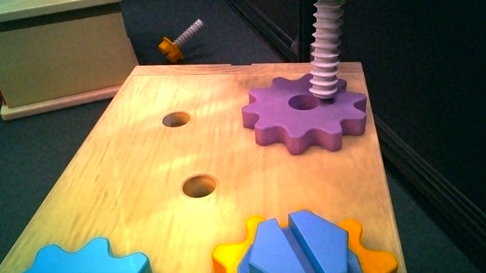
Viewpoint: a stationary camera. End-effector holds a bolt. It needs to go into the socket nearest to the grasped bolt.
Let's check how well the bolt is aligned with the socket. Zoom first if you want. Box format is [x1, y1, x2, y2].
[230, 0, 420, 190]
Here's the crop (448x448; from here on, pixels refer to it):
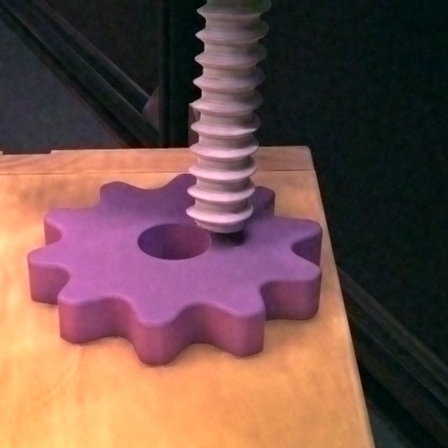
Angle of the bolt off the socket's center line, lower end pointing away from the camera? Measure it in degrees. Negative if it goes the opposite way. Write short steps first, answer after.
If it were straight, the bolt would be seen about 60° from end-on
It's seen about 67° from end-on
Its top leans 67 - 60 = 7° away from the camera, so its lower end points towards the camera
Final answer: -7
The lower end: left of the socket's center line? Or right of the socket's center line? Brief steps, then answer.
Lower end at (216, 222), socket at (174, 240)
Gap along the axis ≈ 2.9 mm
Pushed straight in, it lands at (215, 236)
Its miss has a component of 41.3 px right
Scale that way ≈ 5.52 px/mm
Offset = 41.3 / 5.52 = 7.5 mm
Final answer: right
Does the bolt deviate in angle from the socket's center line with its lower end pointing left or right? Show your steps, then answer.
Lower end at (216, 222)
30 mm back along its center line: (227, 58)
If it were straight, that would be at (220, 64)
The difference has a component of 7.5 px right
At about 6.06 px/mm, that's 7.5 / 6.06 = 1.2 mm
Its top leans asin(1.2 / 30) = 2° that way, so its lower end points left
Final answer: left
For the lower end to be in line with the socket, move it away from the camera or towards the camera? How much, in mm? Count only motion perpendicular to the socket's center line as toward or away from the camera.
1.7 mm towards
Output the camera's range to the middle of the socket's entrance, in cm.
20.2 cm
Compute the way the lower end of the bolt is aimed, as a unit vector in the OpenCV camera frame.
[0.02, 0.88, 0.48]
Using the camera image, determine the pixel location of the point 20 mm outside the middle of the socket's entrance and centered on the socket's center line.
(174, 140)
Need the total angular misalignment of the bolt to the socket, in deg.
7
